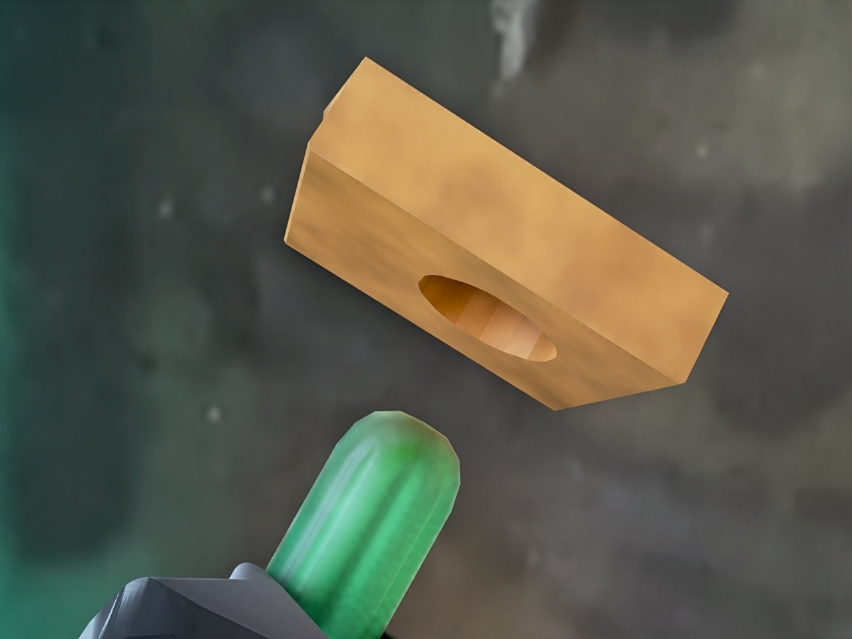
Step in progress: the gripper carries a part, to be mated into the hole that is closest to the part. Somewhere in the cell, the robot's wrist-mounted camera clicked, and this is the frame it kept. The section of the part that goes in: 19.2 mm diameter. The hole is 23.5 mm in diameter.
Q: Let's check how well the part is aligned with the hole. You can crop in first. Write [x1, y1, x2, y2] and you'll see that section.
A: [190, 189, 640, 639]
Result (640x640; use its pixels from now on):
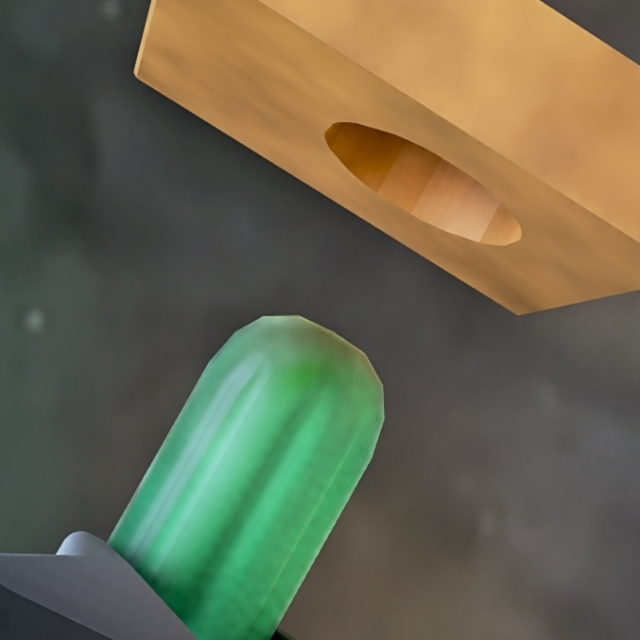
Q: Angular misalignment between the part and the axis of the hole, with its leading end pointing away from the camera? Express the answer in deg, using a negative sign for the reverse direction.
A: -13
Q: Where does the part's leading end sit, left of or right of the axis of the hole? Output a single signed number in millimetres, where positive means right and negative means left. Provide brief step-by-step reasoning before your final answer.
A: Leading end at [333, 331], hole at [421, 185]
Gap along the axis ≈ 18.4 mm
Pushed straight in, it lands at [417, 184]
Its miss has a component of 4.1 px left
Scale that way ≈ 9.32 px/mm
Offset = 4.1 / 9.32 = 0.4 mm
=> -0.4
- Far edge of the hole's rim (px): [406, 211]
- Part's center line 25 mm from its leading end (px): [213, 543]
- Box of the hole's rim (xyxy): [324, 122, 521, 245]
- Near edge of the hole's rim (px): [438, 155]
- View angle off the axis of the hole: 73°
